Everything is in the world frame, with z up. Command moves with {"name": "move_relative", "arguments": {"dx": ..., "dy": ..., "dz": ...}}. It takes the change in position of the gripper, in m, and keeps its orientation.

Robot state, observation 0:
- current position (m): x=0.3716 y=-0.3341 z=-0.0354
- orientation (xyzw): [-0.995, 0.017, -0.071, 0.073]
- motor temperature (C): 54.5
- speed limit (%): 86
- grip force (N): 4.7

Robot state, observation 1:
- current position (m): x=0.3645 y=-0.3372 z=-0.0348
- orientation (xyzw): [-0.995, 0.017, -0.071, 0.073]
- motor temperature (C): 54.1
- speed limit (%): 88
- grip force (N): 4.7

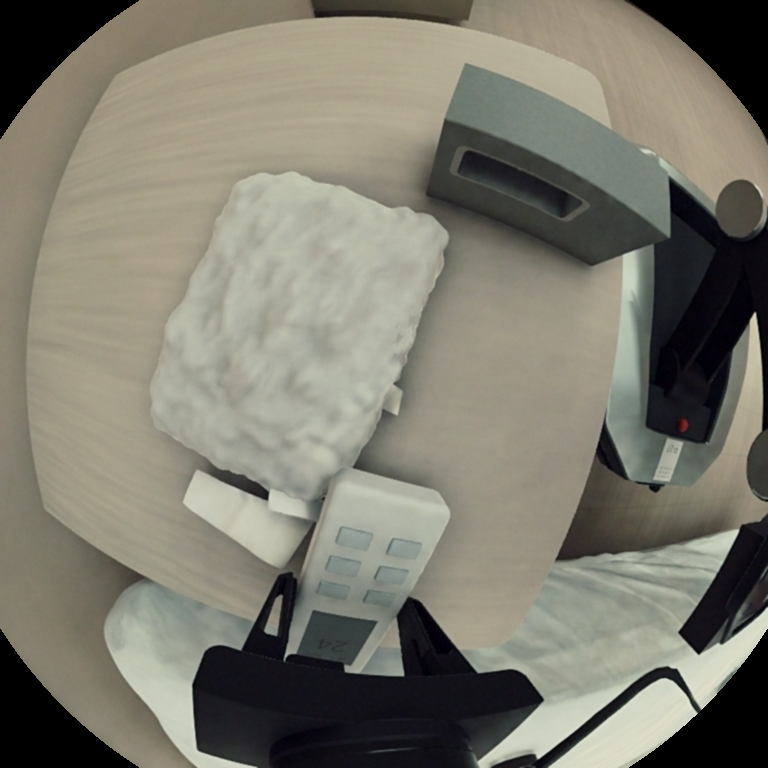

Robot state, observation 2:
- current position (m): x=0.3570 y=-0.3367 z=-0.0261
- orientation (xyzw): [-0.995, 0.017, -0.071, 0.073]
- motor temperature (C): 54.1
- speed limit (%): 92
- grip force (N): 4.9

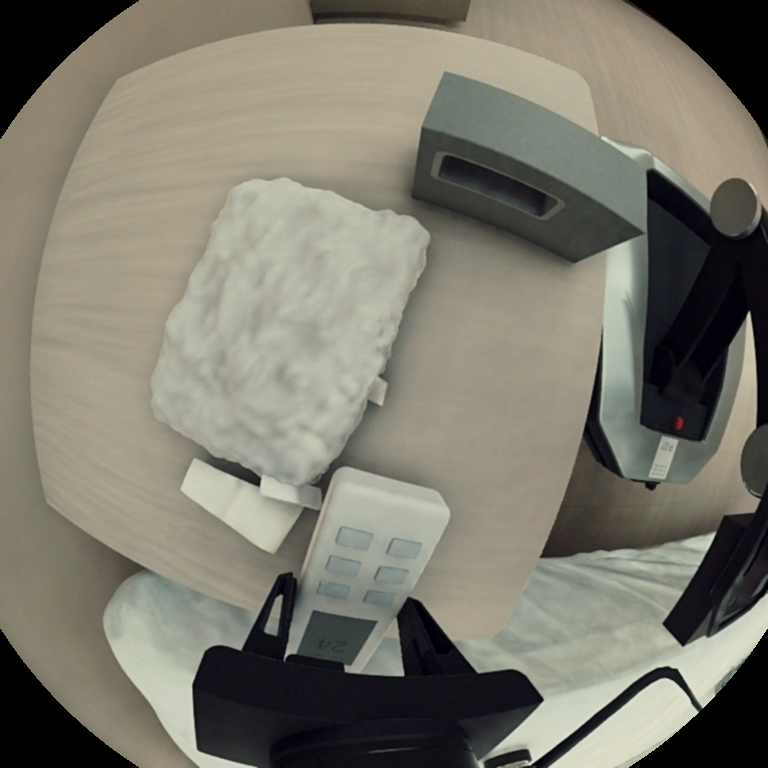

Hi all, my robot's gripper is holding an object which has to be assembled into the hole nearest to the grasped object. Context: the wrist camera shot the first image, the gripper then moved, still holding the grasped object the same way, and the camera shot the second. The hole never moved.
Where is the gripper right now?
x=0.3570 y=-0.3367 z=-0.0261

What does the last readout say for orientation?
[-0.995, 0.017, -0.071, 0.073]

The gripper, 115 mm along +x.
{"name": "move_relative", "arguments": {"dx": 0.1150, "dy": 0.0000, "dz": 0.0000}}

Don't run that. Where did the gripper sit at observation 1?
x=0.3645 y=-0.3372 z=-0.0348
